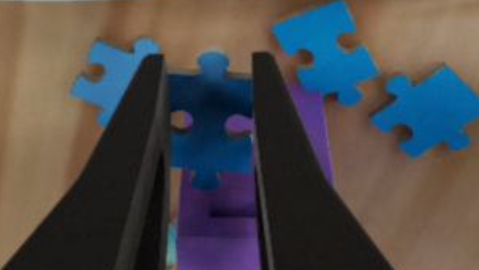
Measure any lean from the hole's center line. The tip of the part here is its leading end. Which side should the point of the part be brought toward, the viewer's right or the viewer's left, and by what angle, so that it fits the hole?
The viewer's right, 4°
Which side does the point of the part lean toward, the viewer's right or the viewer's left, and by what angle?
The viewer's left, 4°
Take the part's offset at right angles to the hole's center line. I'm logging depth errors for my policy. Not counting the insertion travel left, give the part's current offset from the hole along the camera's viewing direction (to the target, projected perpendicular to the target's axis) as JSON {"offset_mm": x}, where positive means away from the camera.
{"offset_mm": 3.3}
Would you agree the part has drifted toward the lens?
No
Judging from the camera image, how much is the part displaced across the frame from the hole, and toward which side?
9.4 mm toward the left
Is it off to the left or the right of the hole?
left
